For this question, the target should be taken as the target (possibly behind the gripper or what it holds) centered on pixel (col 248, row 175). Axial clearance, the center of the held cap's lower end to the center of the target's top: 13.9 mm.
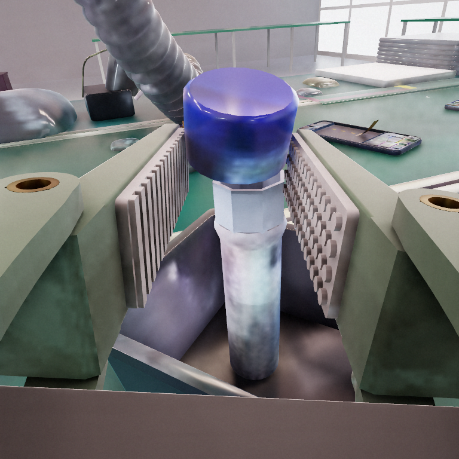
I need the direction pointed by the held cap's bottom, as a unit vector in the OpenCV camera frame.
[-0.06, 0.68, 0.73]

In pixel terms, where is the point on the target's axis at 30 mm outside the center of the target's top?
[246, 93]

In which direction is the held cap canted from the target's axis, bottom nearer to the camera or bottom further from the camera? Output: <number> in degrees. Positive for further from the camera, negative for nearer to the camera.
16

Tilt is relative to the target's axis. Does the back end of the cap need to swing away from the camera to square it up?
Yes

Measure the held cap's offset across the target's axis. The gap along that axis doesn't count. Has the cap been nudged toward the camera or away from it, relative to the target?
Toward it

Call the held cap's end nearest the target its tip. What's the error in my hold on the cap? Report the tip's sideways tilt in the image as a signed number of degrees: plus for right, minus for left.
-7°

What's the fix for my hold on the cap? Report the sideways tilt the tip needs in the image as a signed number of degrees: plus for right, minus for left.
7°

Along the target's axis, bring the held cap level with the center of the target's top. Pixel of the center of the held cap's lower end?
[237, 189]

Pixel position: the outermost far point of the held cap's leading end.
[237, 124]
